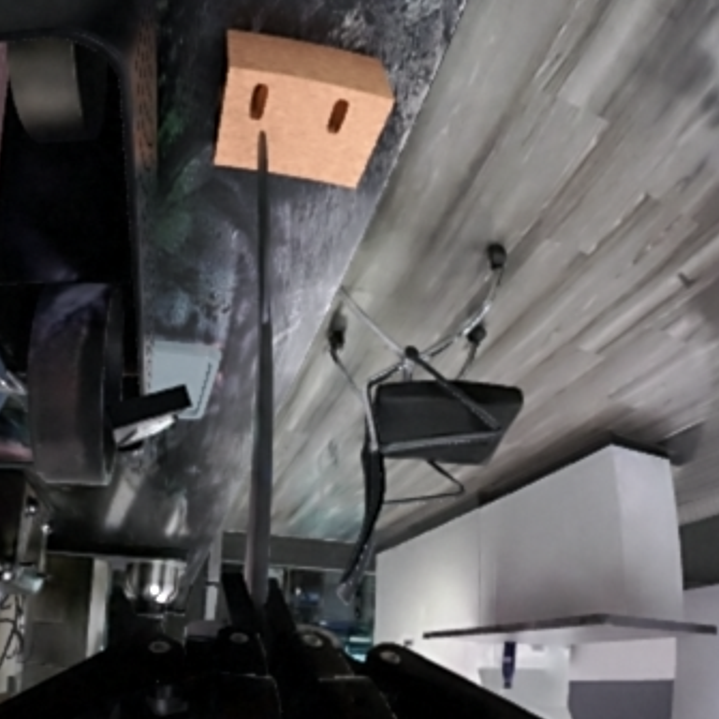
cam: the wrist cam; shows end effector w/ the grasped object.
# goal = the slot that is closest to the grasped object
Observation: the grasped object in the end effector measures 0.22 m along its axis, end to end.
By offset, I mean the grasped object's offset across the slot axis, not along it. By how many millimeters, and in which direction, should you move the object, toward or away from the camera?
2.0 mm away from the camera
